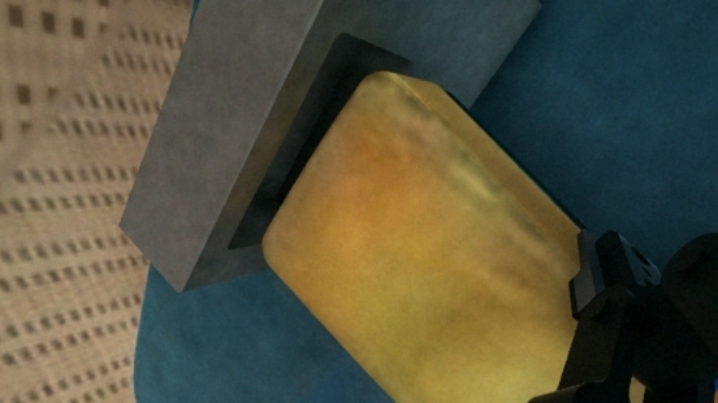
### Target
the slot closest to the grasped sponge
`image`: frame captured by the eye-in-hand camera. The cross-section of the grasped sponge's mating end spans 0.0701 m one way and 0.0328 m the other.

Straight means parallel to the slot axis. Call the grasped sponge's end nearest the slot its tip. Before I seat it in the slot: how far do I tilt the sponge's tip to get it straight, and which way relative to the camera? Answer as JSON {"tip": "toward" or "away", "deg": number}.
{"tip": "away", "deg": 5}
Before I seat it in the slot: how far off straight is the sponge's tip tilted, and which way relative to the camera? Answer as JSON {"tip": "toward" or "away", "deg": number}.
{"tip": "toward", "deg": 5}
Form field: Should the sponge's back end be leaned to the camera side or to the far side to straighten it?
The back end should be leaned 5° to the camera side.
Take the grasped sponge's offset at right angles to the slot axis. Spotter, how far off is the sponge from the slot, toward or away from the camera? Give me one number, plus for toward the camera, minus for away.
-2 mm
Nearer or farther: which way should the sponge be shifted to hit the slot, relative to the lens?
Nearer
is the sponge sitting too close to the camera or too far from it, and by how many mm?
too far from the camera, 2 mm
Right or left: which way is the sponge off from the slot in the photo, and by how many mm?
Right, 3 mm
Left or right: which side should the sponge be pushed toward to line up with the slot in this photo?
left
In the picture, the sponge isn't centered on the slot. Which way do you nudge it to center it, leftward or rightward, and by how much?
Leftward, 3 mm
